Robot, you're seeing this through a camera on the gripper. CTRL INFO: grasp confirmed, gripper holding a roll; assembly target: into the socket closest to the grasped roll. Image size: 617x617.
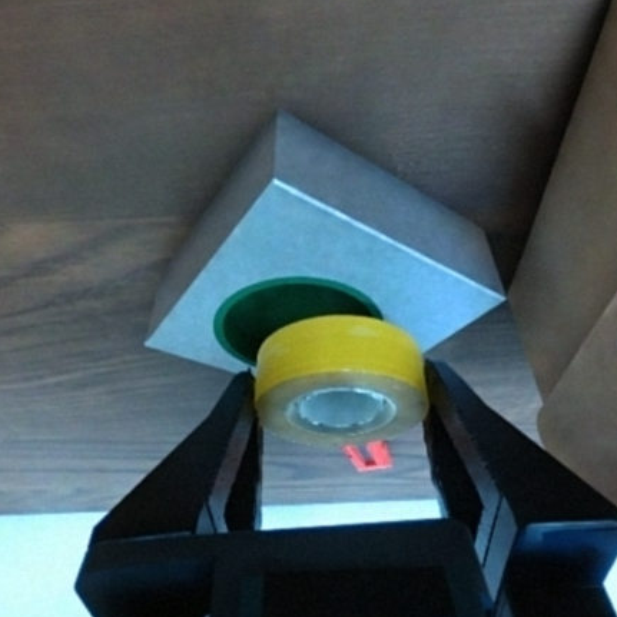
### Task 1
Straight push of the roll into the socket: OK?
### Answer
Not yet. Shift the roll 13.7 mm left and 5.8 mm farther from the camera. Then push it straight in.

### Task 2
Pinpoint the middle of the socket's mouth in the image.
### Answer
[299, 331]

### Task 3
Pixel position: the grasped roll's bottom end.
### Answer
[338, 360]

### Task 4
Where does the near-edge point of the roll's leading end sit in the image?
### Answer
[340, 314]

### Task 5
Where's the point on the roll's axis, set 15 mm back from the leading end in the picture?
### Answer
[340, 402]

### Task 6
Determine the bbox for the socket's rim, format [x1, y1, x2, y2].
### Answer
[223, 283, 374, 369]

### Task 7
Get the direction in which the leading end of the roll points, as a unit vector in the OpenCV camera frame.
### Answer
[-0.01, -0.78, 0.63]

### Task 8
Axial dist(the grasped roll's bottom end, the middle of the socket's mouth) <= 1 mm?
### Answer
no

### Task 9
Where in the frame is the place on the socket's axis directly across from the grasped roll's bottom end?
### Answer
[299, 370]

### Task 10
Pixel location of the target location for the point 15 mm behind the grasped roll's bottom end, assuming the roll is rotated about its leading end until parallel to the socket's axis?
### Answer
[341, 401]

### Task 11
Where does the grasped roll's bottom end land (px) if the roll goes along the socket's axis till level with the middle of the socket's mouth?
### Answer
[336, 321]
